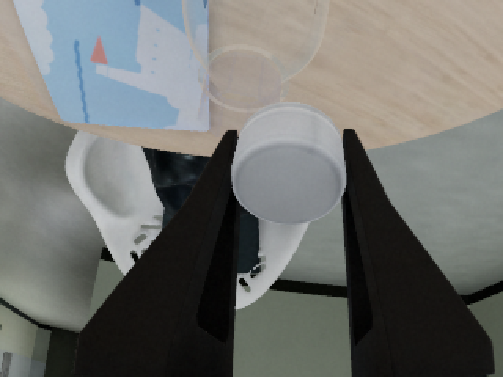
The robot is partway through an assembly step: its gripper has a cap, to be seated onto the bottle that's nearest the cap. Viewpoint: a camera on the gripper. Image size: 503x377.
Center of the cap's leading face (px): (290, 142)

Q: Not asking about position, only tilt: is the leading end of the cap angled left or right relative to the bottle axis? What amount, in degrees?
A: Right, 1.9°

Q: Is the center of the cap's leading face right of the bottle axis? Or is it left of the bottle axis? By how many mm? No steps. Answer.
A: Right, 17.9 mm

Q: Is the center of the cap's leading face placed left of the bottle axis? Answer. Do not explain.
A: No
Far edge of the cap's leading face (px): (284, 180)
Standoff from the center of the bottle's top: 7.2 mm
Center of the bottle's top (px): (236, 117)
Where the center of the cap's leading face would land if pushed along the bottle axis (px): (291, 124)
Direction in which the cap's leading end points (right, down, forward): [0.02, -0.59, 0.81]

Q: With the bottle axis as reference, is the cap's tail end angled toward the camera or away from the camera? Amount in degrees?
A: Toward, 19.6°

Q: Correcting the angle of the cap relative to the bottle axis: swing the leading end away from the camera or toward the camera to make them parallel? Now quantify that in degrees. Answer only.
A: Toward, 19.6°
